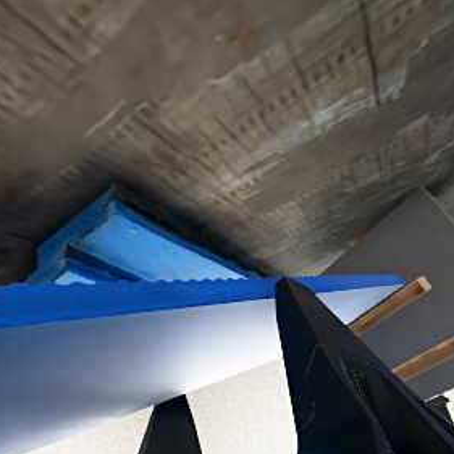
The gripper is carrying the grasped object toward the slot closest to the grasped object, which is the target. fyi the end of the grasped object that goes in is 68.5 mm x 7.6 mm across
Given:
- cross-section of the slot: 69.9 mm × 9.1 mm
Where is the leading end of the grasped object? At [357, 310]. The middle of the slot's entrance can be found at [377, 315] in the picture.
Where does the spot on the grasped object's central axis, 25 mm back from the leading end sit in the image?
[341, 314]
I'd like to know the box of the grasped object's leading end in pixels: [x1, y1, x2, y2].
[317, 274, 405, 341]
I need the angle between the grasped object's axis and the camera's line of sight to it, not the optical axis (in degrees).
22
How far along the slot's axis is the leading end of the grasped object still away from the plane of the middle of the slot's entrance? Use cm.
Can't tell exactly from this far: roughly 2.50 to 5.30 cm. A closer look would settle it.
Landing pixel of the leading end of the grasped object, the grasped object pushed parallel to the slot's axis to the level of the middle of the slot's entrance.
[377, 312]
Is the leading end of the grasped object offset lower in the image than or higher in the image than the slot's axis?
Higher
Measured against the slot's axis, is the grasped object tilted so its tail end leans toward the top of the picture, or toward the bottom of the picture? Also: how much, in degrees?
8° down
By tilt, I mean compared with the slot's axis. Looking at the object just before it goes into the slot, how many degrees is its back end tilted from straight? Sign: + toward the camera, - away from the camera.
+7°
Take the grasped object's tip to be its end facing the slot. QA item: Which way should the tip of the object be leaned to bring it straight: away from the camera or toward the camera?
The tip should be leaned 7° toward the camera.
